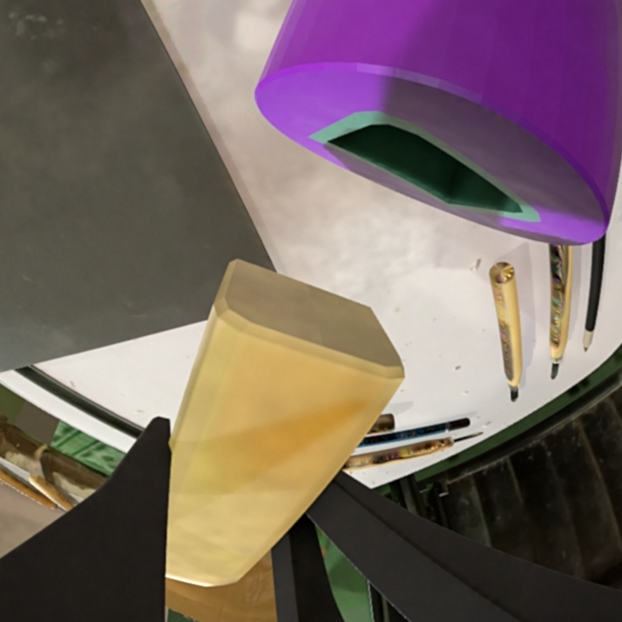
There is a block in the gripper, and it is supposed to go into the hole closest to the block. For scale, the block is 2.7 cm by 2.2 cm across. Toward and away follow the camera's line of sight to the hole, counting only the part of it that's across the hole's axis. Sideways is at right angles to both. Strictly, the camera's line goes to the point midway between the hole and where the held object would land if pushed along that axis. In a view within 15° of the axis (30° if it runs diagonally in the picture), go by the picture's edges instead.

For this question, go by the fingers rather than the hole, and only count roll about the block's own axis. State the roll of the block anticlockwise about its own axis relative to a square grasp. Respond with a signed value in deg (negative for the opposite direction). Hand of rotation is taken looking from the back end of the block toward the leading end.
9

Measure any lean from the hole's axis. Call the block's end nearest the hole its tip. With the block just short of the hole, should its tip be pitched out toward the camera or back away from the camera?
Back away from the camera

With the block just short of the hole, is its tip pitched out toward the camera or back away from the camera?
Out toward the camera

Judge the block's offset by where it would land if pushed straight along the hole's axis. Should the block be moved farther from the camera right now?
Yes

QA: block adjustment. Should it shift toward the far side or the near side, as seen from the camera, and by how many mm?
Far side, 7 mm

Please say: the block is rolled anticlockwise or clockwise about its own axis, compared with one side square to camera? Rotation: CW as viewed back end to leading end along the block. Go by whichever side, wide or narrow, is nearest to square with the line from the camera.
Clockwise

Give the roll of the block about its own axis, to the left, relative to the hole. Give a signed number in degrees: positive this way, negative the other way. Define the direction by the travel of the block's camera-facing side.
7

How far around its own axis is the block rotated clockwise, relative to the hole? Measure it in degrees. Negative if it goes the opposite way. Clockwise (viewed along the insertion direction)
-7

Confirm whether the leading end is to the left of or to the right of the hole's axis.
Left

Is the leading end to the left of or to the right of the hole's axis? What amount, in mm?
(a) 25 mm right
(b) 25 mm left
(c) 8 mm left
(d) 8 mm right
c

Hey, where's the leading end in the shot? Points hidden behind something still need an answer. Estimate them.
(314, 310)

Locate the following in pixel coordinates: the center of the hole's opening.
(427, 172)

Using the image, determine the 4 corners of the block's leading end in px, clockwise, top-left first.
(231, 256), (375, 308), (418, 380), (209, 312)

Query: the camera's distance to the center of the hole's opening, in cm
5.7 cm

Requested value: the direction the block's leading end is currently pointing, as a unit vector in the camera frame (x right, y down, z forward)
[0.33, -0.87, -0.37]

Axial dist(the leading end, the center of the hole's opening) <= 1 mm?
No

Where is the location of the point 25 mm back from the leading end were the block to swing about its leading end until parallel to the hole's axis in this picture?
(254, 444)

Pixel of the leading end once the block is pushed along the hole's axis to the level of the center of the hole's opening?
(378, 139)
